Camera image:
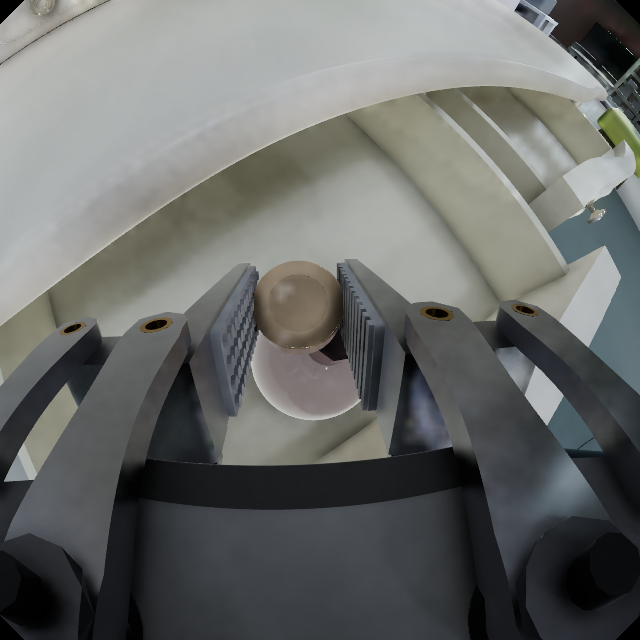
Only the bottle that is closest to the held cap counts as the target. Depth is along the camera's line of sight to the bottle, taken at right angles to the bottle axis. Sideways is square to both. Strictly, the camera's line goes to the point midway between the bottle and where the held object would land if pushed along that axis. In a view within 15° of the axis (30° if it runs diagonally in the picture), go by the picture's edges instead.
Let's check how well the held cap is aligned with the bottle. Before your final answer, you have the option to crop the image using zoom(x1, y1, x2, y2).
zoom(150, 220, 410, 480)
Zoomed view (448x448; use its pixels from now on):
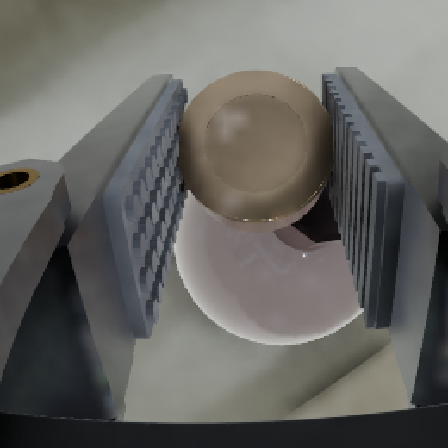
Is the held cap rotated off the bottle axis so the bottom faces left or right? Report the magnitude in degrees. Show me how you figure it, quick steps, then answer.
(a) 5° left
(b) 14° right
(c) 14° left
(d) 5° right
Bottom at [257, 162]
10 mm back along its center line: [256, 149]
If it were straight, that would be at [260, 148]
The difference has a component of 4.1 px left
At about 5.31 px/mm, that's 4.1 / 5.31 = 0.8 mm
Its top leans asin(0.8 / 10) = 5° that way, so its bottom points right
=> d
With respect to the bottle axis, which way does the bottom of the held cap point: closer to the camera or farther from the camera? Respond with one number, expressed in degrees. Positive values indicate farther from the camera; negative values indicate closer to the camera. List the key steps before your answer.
Bottom at [257, 162]
10 mm back along its center line: [256, 149]
If it were straight, that would be at [260, 148]
The difference has a component of 2.4 px closer to the camera
At about 5.13 px/mm, that's 2.4 / 5.13 = 0.5 mm
Its top leans asin(0.5 / 10) = 3° that way, so its bottom points farther from the camera
=> 3
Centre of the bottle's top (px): [327, 189]
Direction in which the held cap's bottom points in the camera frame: [-0.04, 0.23, 0.97]
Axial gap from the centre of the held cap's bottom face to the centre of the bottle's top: 4.4 mm
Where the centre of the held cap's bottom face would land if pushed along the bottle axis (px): [255, 167]
